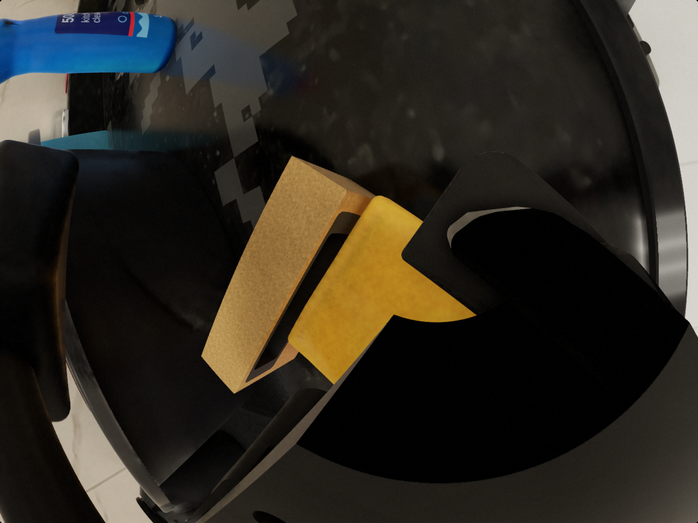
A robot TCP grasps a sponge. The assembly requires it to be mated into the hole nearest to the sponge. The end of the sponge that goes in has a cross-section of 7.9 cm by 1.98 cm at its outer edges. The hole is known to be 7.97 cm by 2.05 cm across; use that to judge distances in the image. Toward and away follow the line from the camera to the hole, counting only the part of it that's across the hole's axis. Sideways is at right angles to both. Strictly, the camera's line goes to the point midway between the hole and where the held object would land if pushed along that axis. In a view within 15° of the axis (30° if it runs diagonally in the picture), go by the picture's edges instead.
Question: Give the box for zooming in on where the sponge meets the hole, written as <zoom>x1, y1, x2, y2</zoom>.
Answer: <zoom>120, 90, 500, 470</zoom>
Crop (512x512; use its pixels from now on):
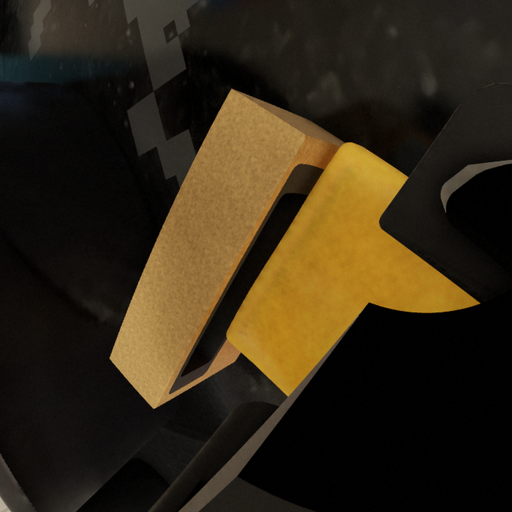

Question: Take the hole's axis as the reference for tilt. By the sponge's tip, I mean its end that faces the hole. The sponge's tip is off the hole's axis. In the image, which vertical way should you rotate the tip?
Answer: Down

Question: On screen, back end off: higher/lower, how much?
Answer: Lower, 1.6°

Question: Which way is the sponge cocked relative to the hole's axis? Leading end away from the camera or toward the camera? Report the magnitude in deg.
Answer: Away, 3.4°

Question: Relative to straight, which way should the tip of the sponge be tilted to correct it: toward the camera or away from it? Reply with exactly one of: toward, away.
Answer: toward

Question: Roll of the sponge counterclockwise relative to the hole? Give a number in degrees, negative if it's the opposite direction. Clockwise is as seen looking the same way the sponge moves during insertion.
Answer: -1.3

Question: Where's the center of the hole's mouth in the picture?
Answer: [239, 293]

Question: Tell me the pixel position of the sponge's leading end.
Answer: [289, 244]

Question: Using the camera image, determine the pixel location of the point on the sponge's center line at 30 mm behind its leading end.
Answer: [359, 301]

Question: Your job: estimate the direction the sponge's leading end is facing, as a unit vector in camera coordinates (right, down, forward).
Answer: [-0.73, -0.58, 0.35]

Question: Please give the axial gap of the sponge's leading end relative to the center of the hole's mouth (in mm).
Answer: 3.1 mm

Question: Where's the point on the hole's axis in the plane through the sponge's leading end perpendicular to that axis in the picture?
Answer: [246, 299]

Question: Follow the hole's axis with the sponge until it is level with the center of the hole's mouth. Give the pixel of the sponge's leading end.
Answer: [282, 238]
